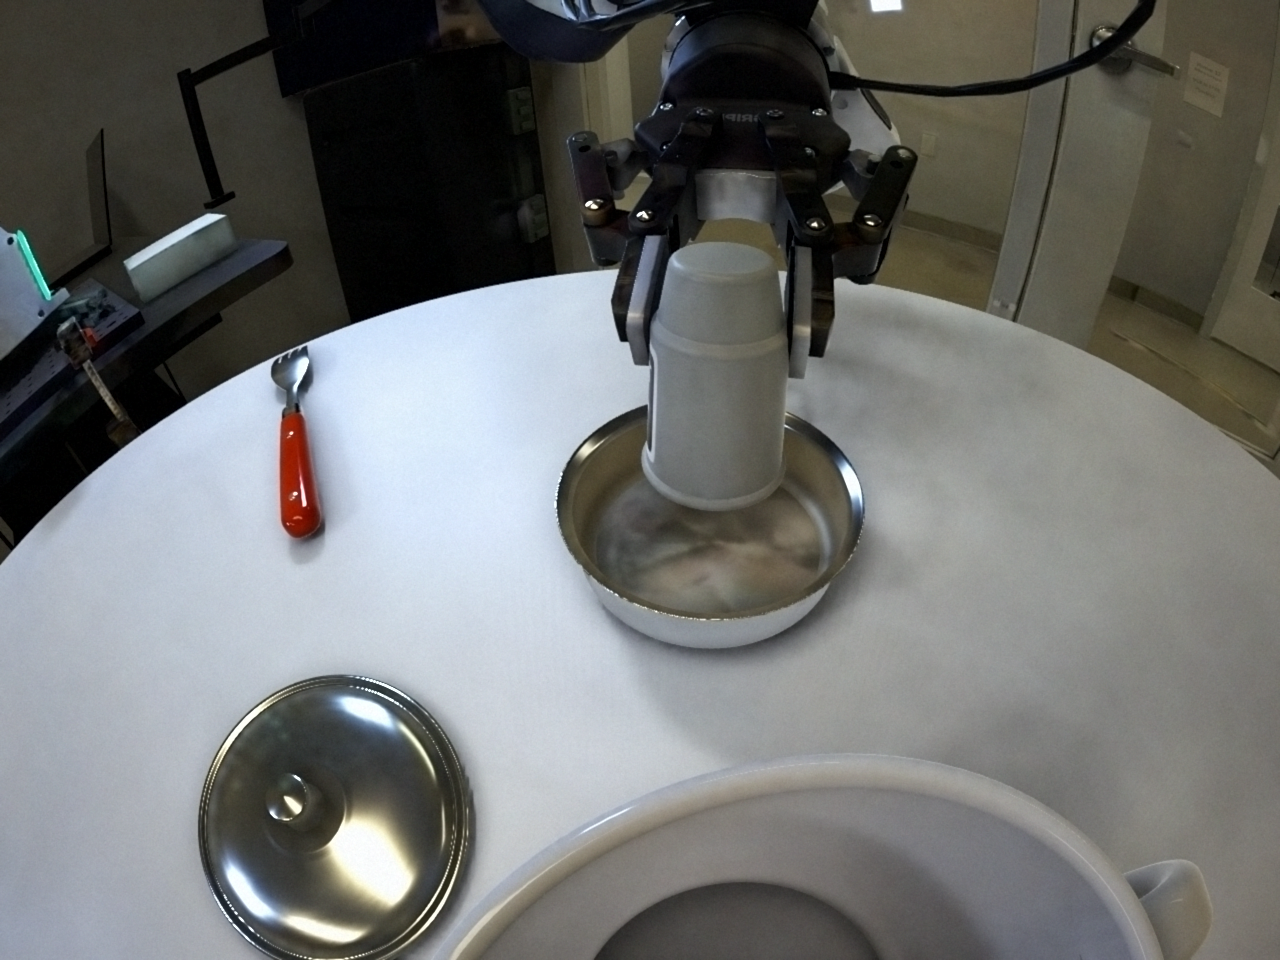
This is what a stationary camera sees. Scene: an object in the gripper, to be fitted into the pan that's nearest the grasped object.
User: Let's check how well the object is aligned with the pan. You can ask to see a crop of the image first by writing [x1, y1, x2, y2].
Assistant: [530, 230, 1050, 750]
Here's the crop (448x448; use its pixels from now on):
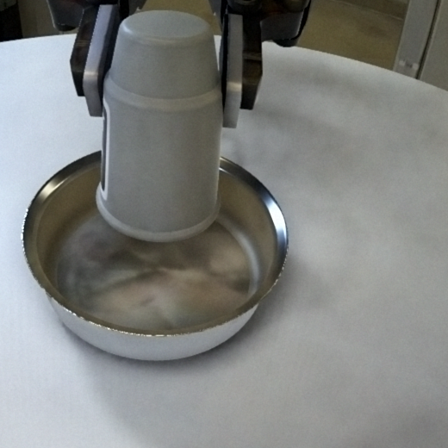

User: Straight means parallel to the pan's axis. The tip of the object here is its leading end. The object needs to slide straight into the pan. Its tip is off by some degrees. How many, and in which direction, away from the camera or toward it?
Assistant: 2 degrees, toward the camera.

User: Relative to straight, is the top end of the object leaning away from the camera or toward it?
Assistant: It leans 2 degrees away from the camera.

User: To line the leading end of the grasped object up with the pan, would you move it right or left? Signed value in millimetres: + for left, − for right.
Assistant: 0

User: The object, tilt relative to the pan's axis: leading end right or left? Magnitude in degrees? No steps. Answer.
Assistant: 1° left

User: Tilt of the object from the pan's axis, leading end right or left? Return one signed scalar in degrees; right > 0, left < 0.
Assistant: -1

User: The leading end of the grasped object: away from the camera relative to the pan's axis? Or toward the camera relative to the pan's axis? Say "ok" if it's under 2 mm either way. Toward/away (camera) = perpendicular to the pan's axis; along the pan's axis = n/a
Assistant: away

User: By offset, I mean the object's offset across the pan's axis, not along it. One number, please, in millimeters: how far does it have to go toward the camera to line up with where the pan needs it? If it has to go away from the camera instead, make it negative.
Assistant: +8 mm
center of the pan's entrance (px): (155, 221)
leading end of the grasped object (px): (158, 201)
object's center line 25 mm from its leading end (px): (161, 146)
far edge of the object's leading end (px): (159, 165)
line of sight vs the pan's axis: 45°
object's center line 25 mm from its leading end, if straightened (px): (160, 147)
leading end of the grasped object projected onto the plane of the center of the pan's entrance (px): (157, 207)
